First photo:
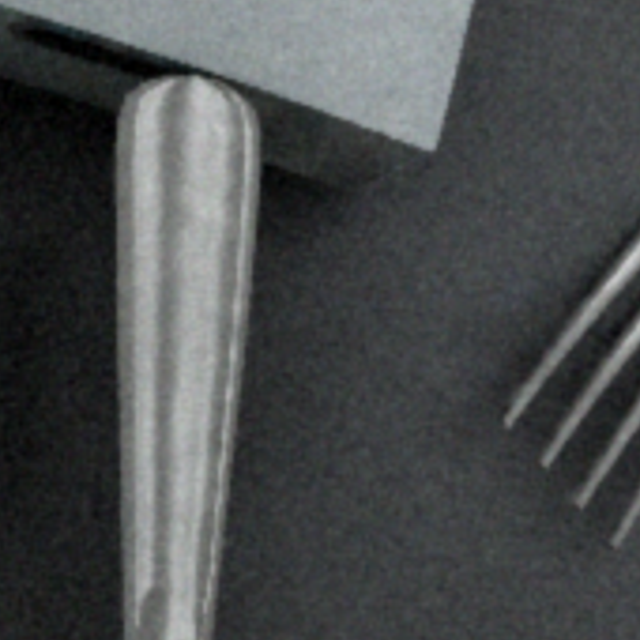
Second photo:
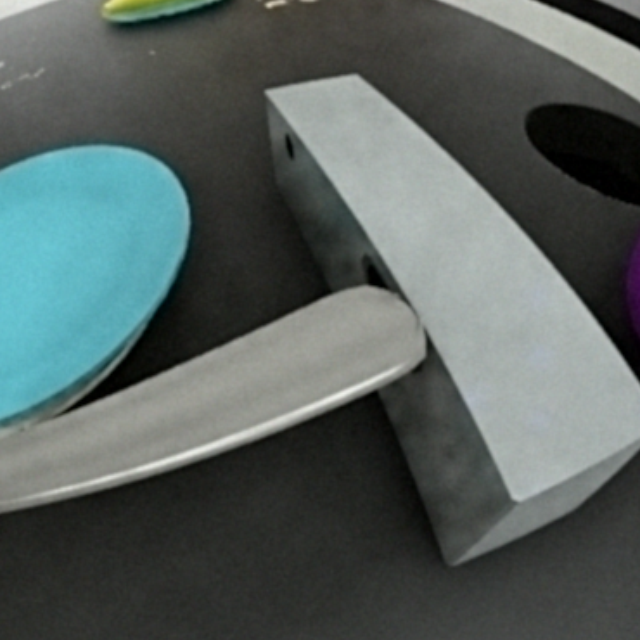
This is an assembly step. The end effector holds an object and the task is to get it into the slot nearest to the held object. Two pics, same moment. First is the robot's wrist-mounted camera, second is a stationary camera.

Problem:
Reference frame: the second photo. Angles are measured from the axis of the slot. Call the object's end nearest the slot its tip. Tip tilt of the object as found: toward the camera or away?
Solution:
As found, the tip is tilted 10° away from the camera.

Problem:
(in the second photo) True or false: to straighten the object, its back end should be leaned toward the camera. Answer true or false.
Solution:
false

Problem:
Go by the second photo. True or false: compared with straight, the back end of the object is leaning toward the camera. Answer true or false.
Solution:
true

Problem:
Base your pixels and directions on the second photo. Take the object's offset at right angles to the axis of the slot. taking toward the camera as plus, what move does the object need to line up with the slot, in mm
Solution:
-12.8 mm

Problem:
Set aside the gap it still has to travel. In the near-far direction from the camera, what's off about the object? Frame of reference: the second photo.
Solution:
It's too near the camera.

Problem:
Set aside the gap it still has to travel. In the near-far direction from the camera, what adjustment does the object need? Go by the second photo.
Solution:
Move it farther from the camera.

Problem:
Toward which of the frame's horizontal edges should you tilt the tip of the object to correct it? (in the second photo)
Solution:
Toward the bottom edge

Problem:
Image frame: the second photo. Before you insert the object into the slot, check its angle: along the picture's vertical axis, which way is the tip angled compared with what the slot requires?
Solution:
Up

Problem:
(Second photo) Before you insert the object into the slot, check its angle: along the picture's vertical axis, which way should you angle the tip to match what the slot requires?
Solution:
Down
